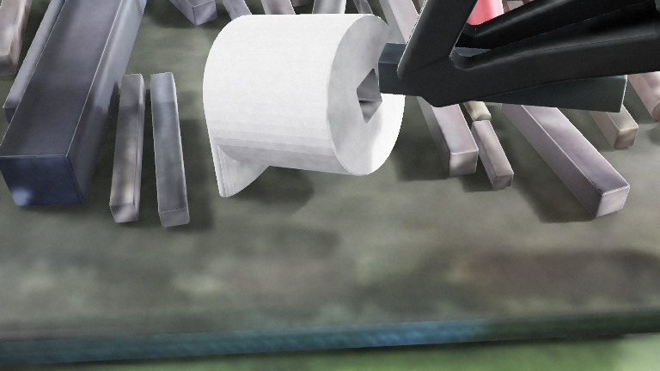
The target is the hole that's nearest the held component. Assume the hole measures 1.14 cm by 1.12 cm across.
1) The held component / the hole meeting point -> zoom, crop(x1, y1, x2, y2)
crop(300, 0, 490, 190)
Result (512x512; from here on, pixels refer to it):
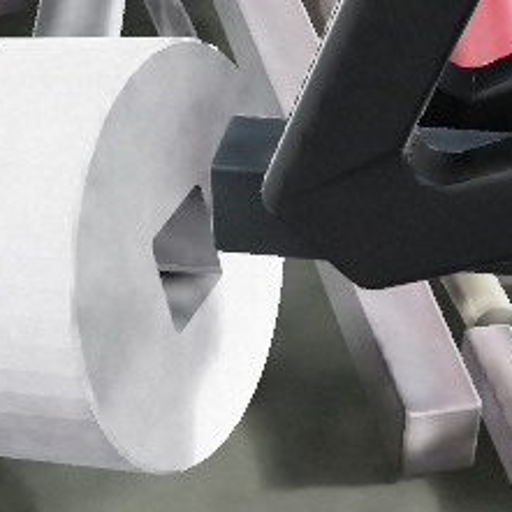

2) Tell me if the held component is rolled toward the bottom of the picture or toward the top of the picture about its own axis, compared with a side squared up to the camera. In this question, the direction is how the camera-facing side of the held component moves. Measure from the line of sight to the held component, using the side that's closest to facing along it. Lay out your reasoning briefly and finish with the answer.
Across its leading end, its midline runs from (218, 137) to (223, 226)
Square to the camera, that would run from (225, 130) to (216, 235)
So it's rolled about 33° toward the bottom of the picture
So: down

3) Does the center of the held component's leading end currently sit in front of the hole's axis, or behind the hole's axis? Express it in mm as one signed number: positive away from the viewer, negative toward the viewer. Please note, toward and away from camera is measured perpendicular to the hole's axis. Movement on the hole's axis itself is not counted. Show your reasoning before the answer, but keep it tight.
Leading end at (220, 182), hole at (188, 259)
Gap along the axis ≈ 5.7 mm
Pushed straight in, it lands at (169, 181)
Its miss has a component of 22.2 px toward the viewer
Scale that way ≈ 4.94 px/mm
Offset = 22.2 / 4.94 = 4.5 mm
So: -4.5

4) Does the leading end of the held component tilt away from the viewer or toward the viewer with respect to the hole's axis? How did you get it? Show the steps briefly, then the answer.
If it were straight, the held component would be seen about 62° from end-on
It's seen about 78° from end-on
Its rear end leans 78 - 62 = 16° away from the viewer, so its leading end points toward the viewer
So: toward

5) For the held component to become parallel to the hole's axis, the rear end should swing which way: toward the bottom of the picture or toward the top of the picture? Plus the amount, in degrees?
up, 2°

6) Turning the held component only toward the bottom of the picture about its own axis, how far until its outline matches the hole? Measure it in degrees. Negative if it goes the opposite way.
1

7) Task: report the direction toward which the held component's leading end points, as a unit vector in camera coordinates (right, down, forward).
[-0.96, -0.11, 0.26]

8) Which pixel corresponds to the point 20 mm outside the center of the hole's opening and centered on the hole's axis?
(372, 268)
